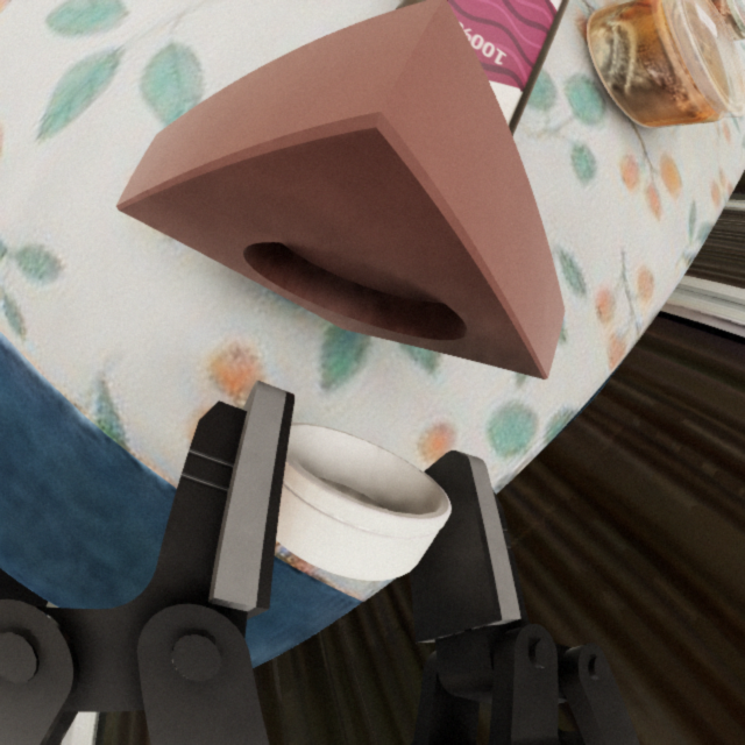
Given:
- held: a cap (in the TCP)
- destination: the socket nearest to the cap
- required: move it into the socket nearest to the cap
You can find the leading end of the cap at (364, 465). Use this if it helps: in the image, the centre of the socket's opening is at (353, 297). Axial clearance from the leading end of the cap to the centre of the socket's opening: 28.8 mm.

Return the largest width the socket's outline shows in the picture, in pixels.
237

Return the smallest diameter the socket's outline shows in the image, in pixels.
57

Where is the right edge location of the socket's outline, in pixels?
(462, 337)

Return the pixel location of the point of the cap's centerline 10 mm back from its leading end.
(344, 507)

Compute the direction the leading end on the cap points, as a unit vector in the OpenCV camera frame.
[0.40, -0.91, -0.09]

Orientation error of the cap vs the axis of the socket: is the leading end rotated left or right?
right

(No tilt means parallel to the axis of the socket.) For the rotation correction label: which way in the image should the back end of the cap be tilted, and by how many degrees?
Right, 4°

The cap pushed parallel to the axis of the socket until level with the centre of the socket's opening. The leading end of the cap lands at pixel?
(413, 324)

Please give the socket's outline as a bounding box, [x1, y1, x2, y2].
[243, 242, 467, 340]

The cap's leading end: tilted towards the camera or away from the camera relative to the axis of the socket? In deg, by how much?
9° towards

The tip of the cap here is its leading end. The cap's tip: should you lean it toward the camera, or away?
away

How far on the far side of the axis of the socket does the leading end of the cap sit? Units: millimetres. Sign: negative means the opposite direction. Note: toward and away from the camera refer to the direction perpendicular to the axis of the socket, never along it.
+4

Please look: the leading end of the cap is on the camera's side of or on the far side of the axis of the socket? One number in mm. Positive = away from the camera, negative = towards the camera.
+4
